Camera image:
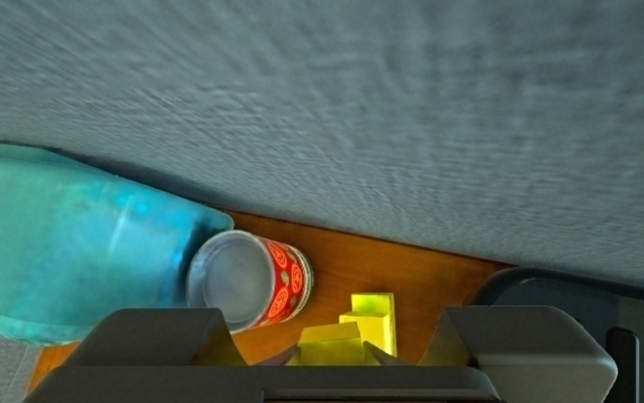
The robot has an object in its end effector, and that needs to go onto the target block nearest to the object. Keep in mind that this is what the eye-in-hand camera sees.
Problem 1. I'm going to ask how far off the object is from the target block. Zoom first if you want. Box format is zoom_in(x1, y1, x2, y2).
zoom_in(280, 253, 430, 403)
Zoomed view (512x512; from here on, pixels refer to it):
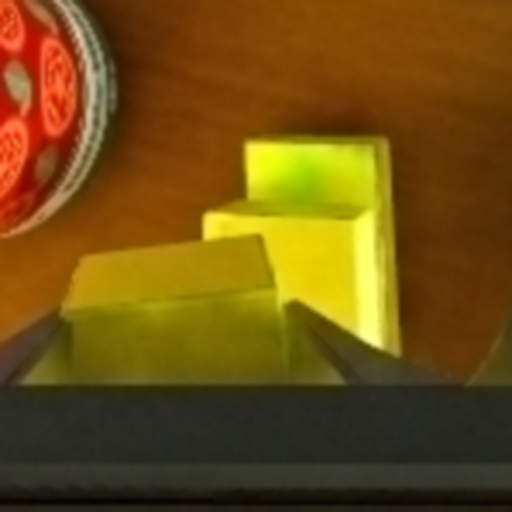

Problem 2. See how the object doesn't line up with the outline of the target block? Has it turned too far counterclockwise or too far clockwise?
counterclockwise

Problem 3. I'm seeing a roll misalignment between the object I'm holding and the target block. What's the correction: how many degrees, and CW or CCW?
6° CW

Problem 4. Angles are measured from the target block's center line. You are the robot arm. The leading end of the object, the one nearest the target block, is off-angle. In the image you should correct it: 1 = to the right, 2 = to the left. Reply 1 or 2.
1

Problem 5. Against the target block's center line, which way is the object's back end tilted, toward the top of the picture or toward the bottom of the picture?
down

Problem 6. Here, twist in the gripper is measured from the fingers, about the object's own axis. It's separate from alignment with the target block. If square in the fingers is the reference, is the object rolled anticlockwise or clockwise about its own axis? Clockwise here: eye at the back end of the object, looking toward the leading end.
anticlockwise

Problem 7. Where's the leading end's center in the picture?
(183, 338)

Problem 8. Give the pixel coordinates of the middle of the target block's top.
(280, 305)

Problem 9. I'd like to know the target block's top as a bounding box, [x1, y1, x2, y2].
[201, 211, 367, 409]

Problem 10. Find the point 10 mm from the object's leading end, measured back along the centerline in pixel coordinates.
(183, 362)

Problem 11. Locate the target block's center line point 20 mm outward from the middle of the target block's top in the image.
(258, 327)

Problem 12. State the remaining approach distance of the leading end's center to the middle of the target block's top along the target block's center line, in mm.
Unclear when looking along the axis: probably 12 to 33 mm. A look from the side would settle it.

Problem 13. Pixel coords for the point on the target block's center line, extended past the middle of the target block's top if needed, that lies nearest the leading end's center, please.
(245, 340)

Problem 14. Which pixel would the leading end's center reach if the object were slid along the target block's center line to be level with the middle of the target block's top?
(227, 304)
